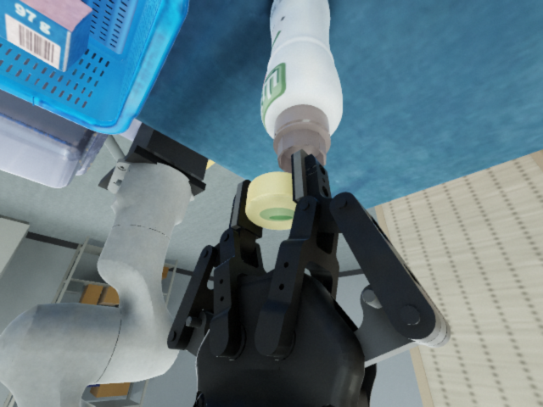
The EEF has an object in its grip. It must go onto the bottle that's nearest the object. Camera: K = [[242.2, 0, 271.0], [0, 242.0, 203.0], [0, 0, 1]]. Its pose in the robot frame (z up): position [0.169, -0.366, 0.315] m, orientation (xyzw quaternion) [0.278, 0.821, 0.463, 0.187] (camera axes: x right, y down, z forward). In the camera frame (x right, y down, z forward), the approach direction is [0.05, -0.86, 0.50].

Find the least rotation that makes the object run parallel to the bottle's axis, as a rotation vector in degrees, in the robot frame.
[-4, 4, 0]
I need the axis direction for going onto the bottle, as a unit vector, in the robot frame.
[0.00, 0.00, -1.00]
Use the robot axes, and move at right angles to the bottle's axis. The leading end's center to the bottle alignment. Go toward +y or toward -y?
+y
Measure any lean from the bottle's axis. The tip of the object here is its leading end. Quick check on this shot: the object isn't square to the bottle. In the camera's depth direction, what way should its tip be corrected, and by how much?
Toward the camera, 5°
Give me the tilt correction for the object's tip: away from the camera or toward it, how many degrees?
Toward the camera, 5°
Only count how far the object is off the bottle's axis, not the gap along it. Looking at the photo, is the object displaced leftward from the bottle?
Yes
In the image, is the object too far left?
Yes
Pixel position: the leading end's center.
[278, 191]
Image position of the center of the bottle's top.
[301, 161]
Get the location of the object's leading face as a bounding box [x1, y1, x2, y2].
[248, 170, 309, 208]
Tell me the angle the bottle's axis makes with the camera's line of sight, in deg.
50
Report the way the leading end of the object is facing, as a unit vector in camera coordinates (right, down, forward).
[0.04, -0.81, 0.58]
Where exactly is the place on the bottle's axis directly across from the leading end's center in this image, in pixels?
[302, 192]
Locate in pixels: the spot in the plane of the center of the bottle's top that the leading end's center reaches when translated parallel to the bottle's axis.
[280, 160]
